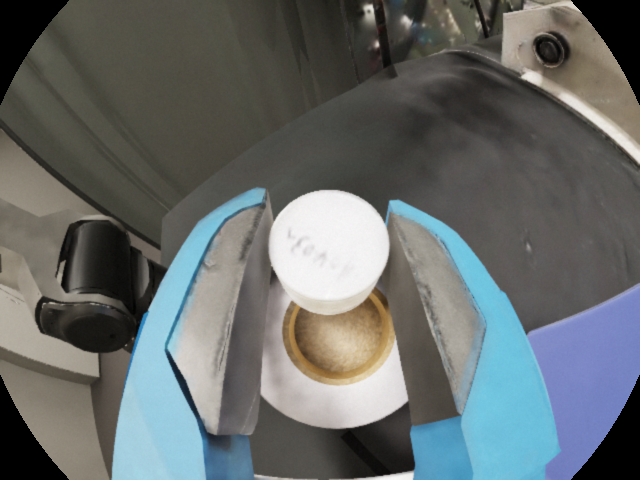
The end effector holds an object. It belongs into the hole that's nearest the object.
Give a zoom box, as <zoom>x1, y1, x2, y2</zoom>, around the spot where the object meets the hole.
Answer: <zoom>160, 90, 550, 480</zoom>
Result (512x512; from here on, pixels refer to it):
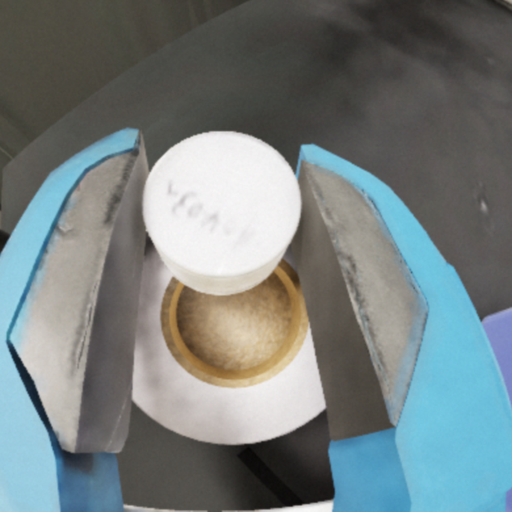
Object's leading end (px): [221, 228]
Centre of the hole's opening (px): [235, 316]
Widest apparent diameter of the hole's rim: 132 px
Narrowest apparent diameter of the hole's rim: 128 px
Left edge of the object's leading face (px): [155, 228]
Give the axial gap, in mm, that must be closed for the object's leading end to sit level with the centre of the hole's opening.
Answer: Unclear when looking along the axis: roughly 3 to 14 mm. A look from the side would help.
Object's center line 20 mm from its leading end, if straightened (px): [220, 210]
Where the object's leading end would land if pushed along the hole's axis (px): [221, 232]
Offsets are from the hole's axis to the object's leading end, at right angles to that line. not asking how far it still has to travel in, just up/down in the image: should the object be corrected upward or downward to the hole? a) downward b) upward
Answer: a
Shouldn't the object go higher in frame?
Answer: No
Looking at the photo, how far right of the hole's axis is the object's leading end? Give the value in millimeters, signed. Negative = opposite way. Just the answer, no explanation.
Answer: -4
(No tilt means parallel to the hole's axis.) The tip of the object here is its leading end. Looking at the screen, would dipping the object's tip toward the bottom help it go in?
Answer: No
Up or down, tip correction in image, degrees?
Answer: Up 6.0°
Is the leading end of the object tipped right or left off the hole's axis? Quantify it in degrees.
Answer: Left, 0.8°
